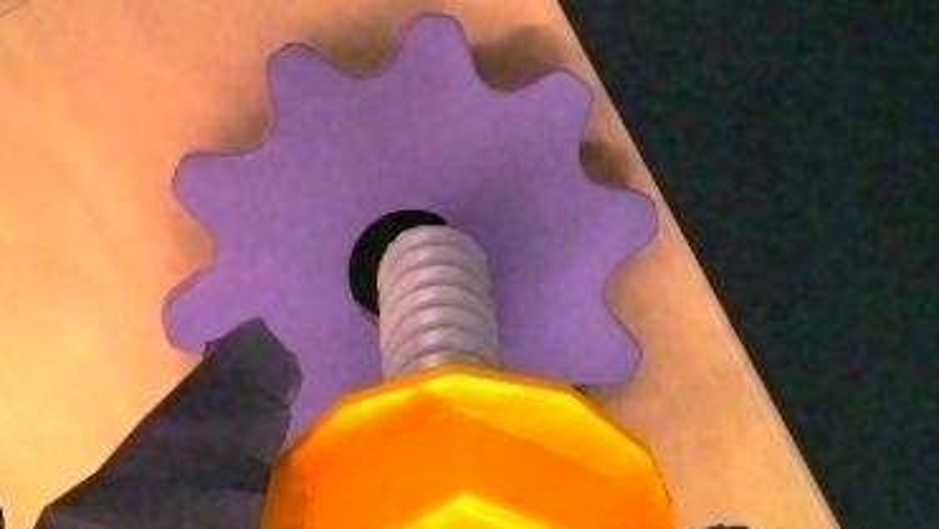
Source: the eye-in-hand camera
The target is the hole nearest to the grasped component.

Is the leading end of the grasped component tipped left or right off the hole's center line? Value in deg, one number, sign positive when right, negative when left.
3
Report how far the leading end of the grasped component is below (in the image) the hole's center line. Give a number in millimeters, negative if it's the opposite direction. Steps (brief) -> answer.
Leading end at [433, 269], hole at [411, 272]
Gap along the axis ≈ 4.4 mm
Pushed straight in, it lands at [428, 264]
Its miss has a component of 8.1 px toward the top of the picture
Scale that way ≈ 9.34 px/mm
Offset = 8.1 / 9.34 = 0.9 mm
So: -0.9
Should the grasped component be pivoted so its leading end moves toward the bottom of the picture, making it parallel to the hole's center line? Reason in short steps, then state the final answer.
Leading end at [433, 269]
30 mm back along its center line: [449, 430]
If it were straight, that would be at [474, 314]
The difference has a component of 121.2 px toward the bottom of the picture
At about 11.15 px/mm, that's 121.2 / 11.15 = 10.9 mm
Its rear end leans asin(10.9 / 30) = 21° that way, so its leading end points toward the top of the picture
So: Yes
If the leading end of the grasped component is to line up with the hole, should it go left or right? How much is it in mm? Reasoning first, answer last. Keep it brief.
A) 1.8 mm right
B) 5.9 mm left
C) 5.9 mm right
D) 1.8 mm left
Leading end at [433, 269], hole at [411, 272]
Gap along the axis ≈ 4.4 mm
Pushed straight in, it lands at [428, 264]
Its miss has a component of 17.1 px right
Scale that way ≈ 9.37 px/mm
Offset = 17.1 / 9.37 = 1.8 mm
So: D
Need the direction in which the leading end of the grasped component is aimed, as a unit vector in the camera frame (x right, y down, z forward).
[0.03, -0.54, 0.84]
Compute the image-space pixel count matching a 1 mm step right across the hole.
9.4
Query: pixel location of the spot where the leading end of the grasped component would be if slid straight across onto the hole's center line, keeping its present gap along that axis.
[415, 277]
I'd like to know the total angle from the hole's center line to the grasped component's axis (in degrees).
22 degrees
